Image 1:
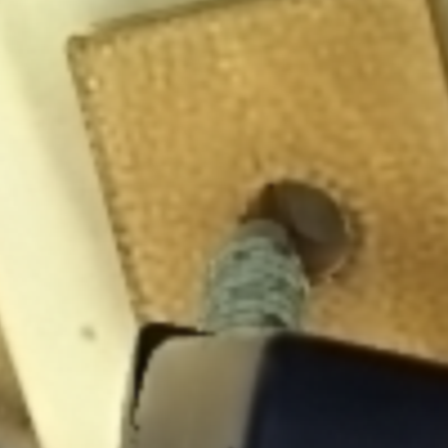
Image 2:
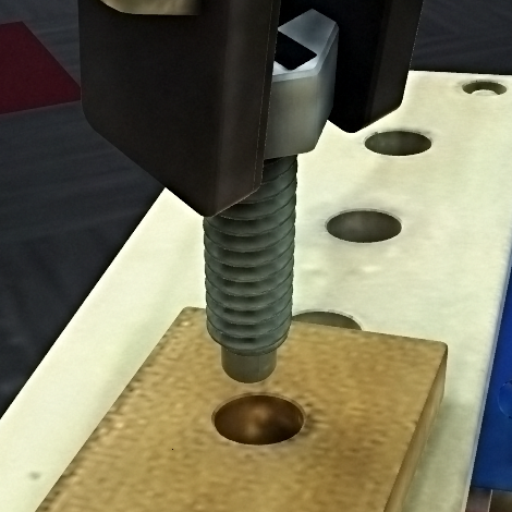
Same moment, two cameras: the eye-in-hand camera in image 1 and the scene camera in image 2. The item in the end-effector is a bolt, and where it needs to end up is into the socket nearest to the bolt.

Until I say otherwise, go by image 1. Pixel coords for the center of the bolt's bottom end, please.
(261, 247)
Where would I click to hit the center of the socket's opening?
(293, 236)
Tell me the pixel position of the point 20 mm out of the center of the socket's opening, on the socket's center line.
(252, 290)
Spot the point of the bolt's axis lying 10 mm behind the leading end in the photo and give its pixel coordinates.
(255, 295)
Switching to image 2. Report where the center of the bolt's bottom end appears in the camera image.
(248, 364)
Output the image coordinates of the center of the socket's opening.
(258, 417)
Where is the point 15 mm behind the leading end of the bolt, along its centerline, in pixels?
(249, 283)
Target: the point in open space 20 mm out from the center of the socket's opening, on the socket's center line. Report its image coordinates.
(256, 287)
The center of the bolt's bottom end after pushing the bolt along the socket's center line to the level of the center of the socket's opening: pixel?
(249, 411)
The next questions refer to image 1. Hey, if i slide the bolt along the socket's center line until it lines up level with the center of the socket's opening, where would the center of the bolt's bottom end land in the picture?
(276, 228)
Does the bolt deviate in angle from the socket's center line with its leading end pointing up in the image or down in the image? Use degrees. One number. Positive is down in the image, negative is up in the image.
-13.0
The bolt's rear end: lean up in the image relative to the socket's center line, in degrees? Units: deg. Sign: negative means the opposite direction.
-13.0
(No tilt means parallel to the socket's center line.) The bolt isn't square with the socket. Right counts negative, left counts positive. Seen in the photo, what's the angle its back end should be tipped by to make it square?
9.4°
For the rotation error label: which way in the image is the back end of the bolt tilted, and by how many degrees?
Right, 9.4°
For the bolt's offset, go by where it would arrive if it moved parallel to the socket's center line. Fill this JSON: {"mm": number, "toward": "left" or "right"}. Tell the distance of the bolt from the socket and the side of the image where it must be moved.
{"mm": 1.9, "toward": "right"}
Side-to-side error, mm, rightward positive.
-1.9 mm
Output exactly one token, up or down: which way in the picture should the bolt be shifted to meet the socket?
down
